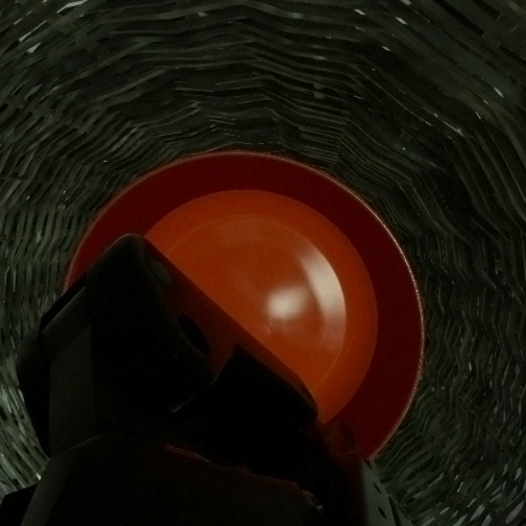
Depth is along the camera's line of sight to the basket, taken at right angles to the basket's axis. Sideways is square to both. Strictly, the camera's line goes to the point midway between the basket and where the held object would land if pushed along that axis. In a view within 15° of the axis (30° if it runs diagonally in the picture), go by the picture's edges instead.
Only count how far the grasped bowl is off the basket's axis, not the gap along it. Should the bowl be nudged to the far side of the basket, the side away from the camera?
Yes
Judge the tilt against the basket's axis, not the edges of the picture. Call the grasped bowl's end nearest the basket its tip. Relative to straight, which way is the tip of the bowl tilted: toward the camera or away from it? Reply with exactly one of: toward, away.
away
